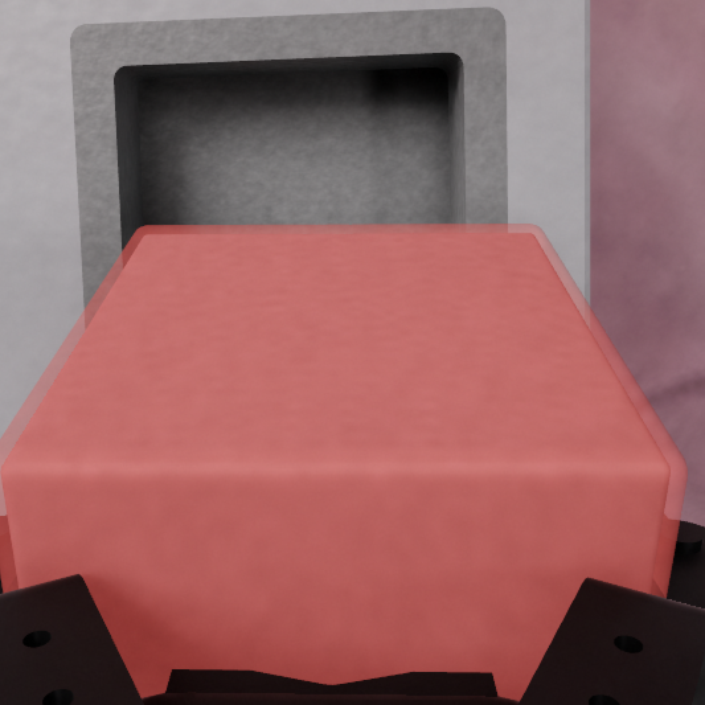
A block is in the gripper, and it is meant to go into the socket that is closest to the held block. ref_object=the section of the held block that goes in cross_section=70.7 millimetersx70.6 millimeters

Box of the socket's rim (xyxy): [110, 52, 468, 410]

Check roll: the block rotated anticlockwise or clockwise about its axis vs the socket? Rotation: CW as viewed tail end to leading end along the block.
Clockwise
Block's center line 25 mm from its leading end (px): (335, 480)
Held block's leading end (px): (336, 400)
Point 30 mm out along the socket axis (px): (286, 245)
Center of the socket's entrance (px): (292, 235)
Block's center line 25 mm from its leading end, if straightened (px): (338, 438)

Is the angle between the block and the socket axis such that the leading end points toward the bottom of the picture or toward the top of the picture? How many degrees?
Up, 17°

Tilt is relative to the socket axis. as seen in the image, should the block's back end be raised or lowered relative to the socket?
it should be raised.

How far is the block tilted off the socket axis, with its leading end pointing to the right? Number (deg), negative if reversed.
1

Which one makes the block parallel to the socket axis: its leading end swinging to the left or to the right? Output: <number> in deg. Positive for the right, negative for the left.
-1
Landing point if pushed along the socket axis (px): (334, 372)

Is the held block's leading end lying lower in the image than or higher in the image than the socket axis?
Lower

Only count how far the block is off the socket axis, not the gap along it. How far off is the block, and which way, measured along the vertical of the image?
29.1 mm toward the bottom
